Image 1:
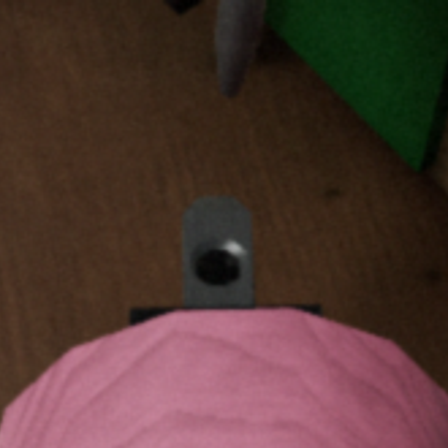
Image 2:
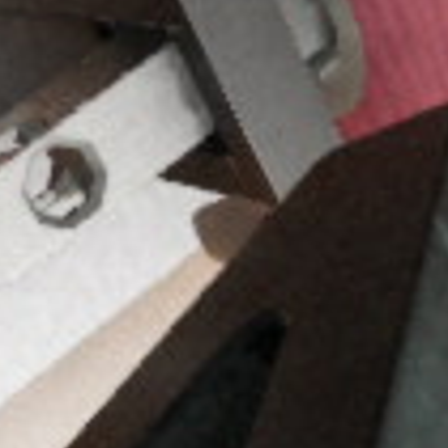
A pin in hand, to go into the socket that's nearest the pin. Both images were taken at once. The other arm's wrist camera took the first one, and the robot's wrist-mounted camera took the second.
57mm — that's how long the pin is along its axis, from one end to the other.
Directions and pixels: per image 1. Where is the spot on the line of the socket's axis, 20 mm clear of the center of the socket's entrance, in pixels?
(223, 135)

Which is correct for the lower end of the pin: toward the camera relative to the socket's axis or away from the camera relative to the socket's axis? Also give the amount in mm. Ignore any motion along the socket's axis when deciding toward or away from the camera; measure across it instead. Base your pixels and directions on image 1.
Away, 0.1 mm

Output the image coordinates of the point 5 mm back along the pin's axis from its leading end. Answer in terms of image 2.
(226, 228)

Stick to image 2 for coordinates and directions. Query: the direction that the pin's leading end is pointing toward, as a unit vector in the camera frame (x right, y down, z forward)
[-0.41, -0.21, 0.89]

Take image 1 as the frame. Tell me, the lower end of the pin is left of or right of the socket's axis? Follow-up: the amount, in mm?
Right, 0.5 mm

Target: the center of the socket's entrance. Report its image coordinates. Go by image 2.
(65, 183)

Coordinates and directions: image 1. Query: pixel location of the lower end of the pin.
(228, 93)

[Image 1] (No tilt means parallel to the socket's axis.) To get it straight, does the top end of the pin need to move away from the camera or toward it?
Toward

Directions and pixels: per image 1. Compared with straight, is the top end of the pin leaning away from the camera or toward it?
Away

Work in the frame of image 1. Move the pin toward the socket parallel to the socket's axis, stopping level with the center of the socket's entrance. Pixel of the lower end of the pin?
(221, 262)

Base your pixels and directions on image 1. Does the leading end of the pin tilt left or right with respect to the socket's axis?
Left

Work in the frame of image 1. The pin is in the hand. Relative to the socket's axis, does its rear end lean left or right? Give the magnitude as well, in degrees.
Right, 7°

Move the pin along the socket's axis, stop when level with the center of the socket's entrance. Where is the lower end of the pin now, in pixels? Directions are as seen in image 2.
(62, 179)

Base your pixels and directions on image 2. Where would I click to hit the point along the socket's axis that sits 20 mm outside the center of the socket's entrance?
(174, 214)

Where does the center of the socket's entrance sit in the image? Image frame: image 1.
(218, 262)

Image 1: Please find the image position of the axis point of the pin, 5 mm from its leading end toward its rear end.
(235, 48)

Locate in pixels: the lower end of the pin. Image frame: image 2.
(204, 219)

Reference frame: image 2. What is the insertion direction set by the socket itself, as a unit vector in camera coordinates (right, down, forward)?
[-0.59, -0.21, 0.78]

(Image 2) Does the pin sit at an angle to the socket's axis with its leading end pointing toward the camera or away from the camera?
Away

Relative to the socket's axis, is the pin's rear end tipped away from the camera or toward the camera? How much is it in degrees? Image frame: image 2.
Toward, 12°
